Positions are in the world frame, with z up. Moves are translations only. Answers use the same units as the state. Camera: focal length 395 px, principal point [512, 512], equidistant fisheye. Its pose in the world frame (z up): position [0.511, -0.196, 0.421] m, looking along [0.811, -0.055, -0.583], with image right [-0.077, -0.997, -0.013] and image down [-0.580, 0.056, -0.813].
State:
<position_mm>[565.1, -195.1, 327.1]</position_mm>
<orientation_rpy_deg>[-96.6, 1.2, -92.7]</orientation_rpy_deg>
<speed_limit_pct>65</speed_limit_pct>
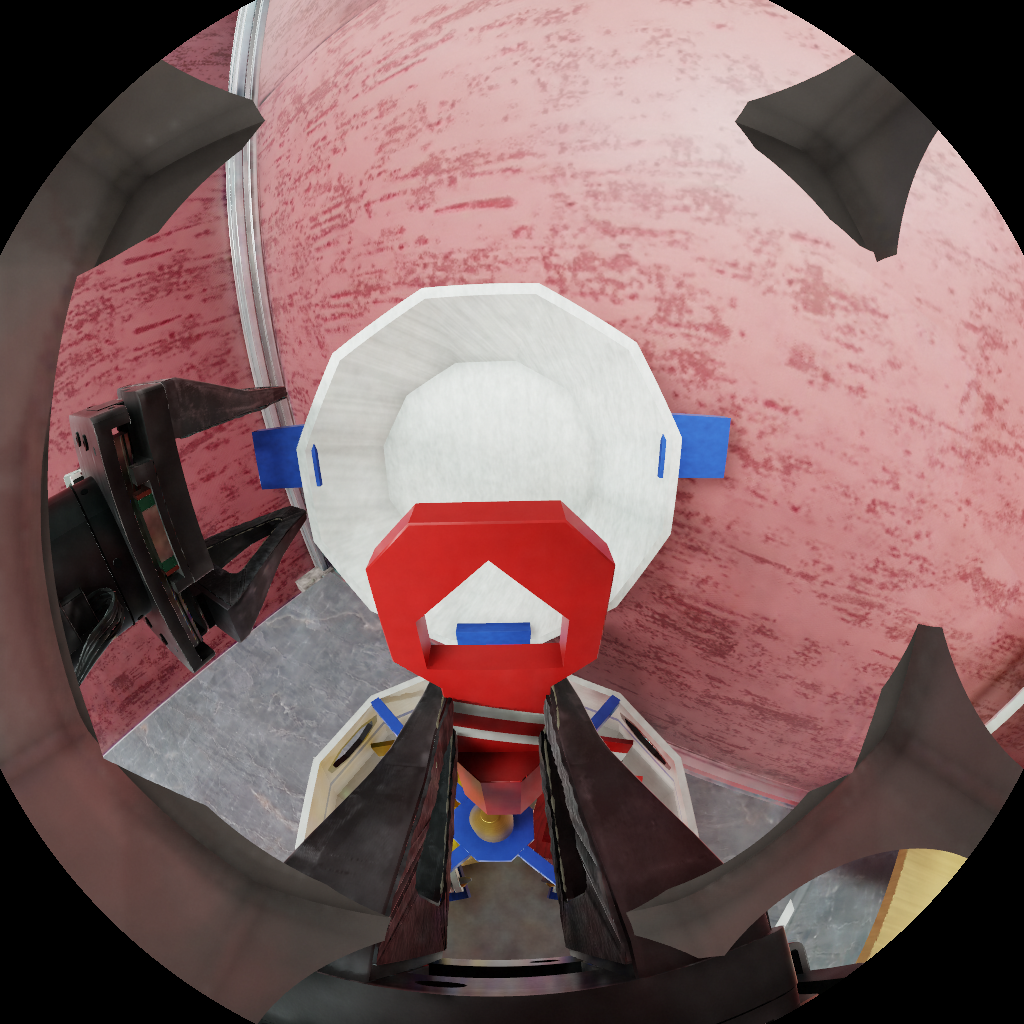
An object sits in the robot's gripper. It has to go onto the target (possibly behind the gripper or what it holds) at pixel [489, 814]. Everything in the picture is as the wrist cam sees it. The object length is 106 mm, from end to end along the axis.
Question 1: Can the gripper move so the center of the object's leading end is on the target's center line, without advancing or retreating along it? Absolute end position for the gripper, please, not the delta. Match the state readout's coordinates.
[556.0, -189.0, 327.1]
